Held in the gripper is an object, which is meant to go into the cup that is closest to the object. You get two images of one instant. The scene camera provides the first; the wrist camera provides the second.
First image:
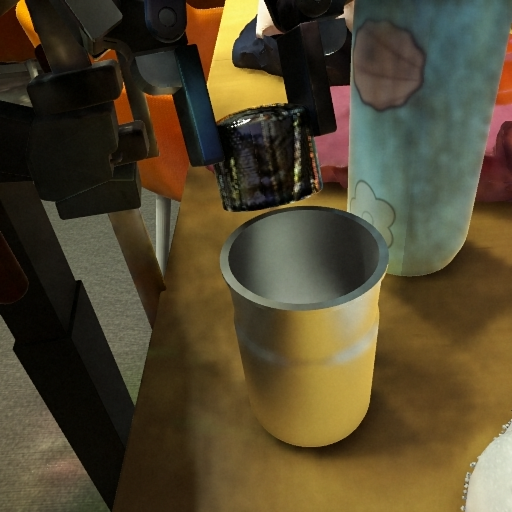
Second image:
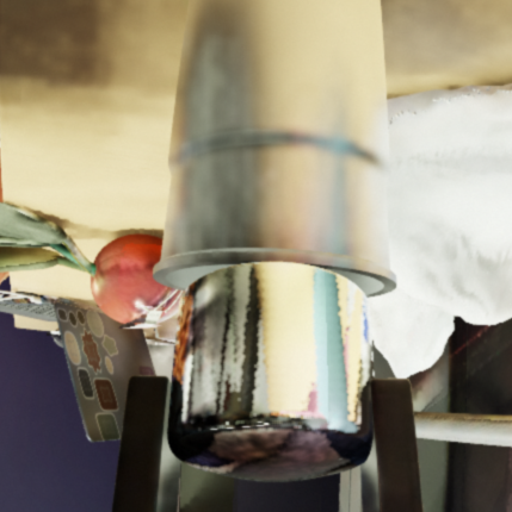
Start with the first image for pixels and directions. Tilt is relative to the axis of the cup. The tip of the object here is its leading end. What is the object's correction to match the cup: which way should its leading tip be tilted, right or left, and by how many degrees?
Left, 8 degrees

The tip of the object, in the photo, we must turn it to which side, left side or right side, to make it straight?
left

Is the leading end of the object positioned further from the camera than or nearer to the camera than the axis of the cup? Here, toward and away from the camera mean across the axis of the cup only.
Further

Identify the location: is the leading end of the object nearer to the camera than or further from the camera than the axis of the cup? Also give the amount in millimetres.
21.8 mm further

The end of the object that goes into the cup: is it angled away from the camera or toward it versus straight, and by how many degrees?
Toward the camera, 21°

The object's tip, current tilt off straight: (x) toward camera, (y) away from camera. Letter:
x
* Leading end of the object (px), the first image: (272, 197)
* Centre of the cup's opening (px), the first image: (302, 252)
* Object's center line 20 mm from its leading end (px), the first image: (260, 144)
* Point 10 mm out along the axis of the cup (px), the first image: (301, 228)
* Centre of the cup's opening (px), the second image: (274, 283)
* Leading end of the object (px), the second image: (274, 310)
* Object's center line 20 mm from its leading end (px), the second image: (271, 405)
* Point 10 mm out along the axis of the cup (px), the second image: (272, 325)
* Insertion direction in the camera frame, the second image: [0.04, -0.97, 0.24]
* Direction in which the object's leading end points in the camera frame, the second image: [0.03, -0.81, 0.59]
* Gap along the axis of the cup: 9.4 mm
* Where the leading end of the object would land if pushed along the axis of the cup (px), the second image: (276, 264)
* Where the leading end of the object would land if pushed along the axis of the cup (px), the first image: (274, 218)
